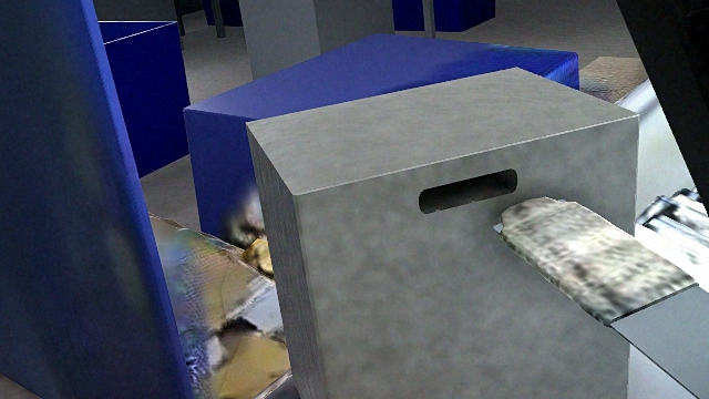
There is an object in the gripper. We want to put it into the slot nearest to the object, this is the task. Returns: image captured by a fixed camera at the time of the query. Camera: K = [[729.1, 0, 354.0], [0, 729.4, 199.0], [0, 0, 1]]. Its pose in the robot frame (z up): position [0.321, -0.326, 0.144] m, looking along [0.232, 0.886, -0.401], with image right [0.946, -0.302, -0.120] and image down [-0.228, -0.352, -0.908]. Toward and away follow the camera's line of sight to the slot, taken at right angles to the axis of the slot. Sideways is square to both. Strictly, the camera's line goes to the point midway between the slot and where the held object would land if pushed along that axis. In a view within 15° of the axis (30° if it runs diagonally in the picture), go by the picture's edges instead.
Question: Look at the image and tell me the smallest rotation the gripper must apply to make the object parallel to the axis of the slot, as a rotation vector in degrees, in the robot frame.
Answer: [-1, 0, -1]
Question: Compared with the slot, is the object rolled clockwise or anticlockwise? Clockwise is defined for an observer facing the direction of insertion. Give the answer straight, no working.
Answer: anticlockwise
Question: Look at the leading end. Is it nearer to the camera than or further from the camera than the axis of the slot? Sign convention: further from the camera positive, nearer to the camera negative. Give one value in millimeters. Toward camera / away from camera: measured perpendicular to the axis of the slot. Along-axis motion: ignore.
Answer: 12.8
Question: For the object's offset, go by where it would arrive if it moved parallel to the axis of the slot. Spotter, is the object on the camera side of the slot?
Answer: No
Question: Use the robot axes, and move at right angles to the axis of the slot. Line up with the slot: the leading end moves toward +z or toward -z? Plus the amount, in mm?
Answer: +z, 6.5 mm
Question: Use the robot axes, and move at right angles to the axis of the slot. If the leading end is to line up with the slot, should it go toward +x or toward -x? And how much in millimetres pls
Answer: -x, 11.7 mm
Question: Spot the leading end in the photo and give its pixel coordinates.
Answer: [520, 207]
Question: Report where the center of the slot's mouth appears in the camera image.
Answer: [469, 191]
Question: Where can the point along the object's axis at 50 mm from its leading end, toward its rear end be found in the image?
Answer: [681, 324]
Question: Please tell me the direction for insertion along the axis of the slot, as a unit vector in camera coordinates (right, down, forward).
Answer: [-0.30, -0.35, 0.89]
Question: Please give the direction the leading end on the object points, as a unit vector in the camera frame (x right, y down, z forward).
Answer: [-0.31, -0.36, 0.88]
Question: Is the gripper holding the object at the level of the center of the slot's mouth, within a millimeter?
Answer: yes
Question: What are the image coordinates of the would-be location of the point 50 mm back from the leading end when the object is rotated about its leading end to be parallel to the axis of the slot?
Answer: [679, 321]
